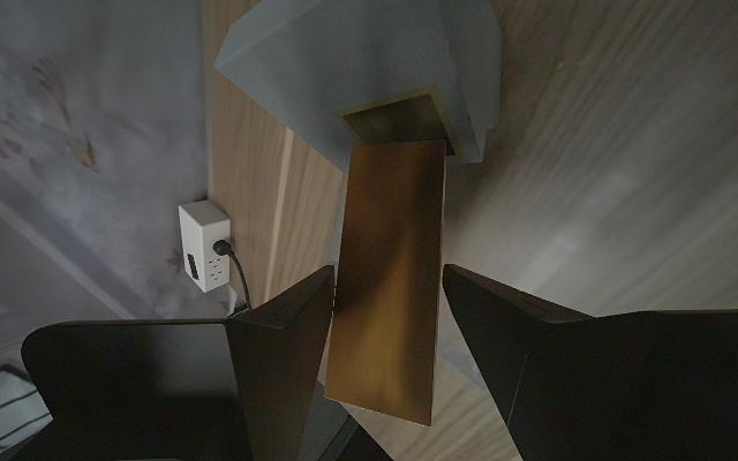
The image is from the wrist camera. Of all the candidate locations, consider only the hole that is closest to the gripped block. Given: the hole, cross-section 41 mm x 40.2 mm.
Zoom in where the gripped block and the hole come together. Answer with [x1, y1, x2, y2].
[160, 0, 600, 440]
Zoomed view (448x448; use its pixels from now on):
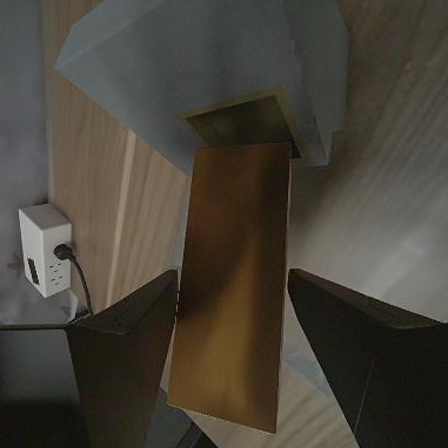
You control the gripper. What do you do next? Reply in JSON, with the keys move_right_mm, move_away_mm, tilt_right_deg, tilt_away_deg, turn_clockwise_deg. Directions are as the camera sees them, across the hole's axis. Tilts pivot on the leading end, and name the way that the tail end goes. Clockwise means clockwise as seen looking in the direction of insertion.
{"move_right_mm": -3.7, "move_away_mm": -8.9, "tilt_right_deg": -7, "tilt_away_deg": -5, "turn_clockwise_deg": -15}
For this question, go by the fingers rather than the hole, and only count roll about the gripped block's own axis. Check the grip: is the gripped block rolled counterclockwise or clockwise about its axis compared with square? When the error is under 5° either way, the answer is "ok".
Counterclockwise
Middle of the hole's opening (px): [245, 138]
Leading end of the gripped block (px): [247, 165]
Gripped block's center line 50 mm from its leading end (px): [239, 268]
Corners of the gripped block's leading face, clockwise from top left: [194, 147], [291, 141], [291, 179], [219, 180]
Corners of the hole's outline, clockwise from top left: [184, 118], [274, 94], [301, 158], [227, 166]
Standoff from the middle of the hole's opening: 0.008 m
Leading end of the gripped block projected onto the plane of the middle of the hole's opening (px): [250, 151]
